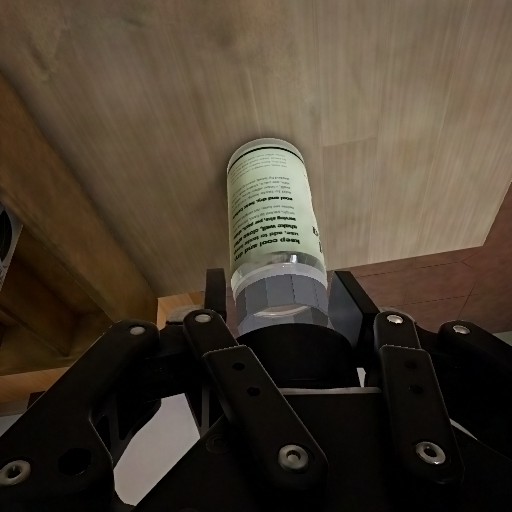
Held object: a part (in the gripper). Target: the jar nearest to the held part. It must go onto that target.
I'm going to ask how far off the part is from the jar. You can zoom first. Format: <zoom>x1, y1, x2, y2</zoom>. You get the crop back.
<zoom>120, 170, 370, 420</zoom>
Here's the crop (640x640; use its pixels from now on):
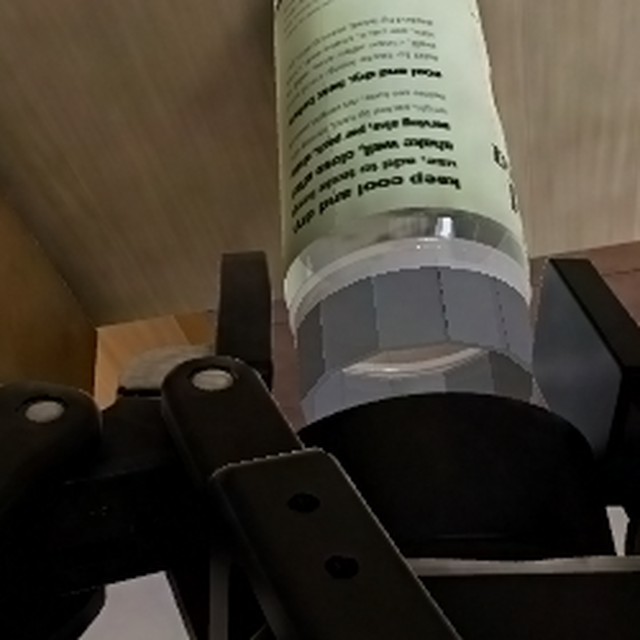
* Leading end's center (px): (422, 487)
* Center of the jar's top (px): (422, 402)
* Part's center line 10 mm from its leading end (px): (430, 554)
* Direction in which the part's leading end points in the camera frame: [-0.06, -0.73, 0.68]
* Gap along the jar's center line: 0.0268 m
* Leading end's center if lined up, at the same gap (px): (442, 551)
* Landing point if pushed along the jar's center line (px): (401, 324)

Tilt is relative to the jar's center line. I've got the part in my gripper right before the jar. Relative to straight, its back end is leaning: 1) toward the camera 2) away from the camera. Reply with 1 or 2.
1

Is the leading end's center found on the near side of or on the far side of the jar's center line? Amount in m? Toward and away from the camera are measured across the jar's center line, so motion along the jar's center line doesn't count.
Near side, 0.0273 m

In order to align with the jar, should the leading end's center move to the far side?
Yes
